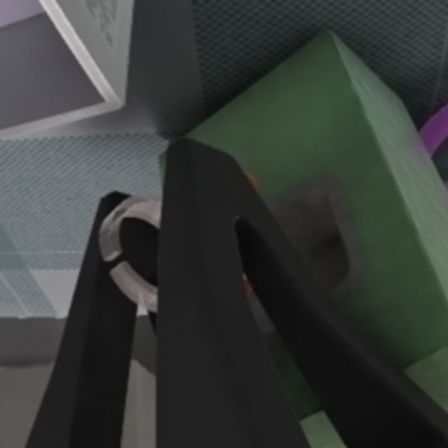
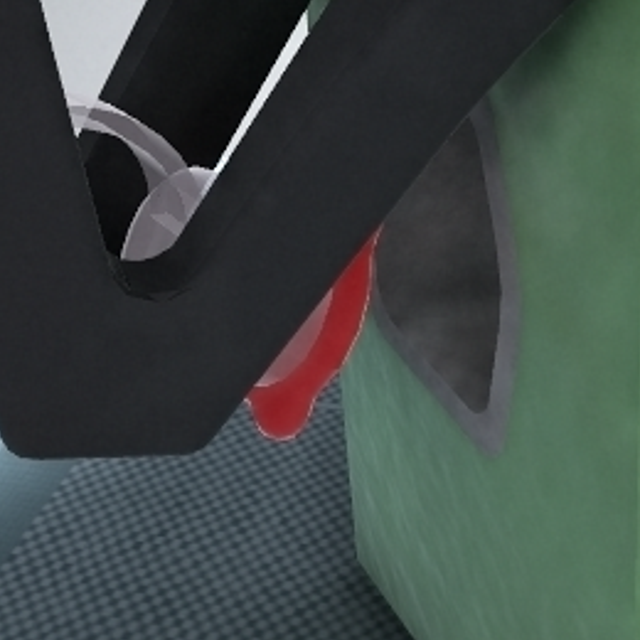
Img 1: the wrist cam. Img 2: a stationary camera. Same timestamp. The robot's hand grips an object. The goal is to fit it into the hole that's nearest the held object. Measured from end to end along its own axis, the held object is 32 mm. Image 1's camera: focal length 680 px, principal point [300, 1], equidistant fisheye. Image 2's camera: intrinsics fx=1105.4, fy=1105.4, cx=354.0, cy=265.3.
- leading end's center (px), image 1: [240, 234]
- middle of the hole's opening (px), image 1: [287, 258]
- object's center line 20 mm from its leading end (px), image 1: [166, 250]
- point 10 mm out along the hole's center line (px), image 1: [255, 241]
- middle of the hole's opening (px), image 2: [428, 242]
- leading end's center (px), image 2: [301, 291]
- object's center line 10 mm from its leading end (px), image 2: [200, 268]
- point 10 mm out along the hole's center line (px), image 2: [323, 265]
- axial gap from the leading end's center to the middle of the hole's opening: 13 mm
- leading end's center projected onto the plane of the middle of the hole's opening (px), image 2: [436, 260]
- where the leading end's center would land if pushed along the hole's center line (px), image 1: [280, 256]

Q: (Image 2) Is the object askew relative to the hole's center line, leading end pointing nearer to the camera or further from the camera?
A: further

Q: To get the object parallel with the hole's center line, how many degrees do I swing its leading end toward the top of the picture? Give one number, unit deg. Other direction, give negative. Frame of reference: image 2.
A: 21

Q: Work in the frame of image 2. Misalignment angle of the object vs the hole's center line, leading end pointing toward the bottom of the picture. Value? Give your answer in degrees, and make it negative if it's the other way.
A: 21

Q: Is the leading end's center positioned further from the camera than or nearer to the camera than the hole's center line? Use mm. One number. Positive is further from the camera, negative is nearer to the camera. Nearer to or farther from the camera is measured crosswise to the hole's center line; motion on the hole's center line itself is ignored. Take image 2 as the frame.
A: -1

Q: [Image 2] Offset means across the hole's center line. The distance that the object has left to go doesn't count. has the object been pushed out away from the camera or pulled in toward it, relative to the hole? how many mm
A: pulled in toward the camera, 1 mm

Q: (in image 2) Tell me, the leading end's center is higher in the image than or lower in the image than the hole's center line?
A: lower

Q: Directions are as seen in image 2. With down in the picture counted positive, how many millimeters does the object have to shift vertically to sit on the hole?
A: -2 mm

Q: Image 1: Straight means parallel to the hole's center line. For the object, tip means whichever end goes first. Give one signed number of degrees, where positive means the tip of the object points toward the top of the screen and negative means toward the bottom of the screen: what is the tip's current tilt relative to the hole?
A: 26

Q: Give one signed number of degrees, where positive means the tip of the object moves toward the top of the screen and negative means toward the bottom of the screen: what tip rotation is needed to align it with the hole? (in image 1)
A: -26
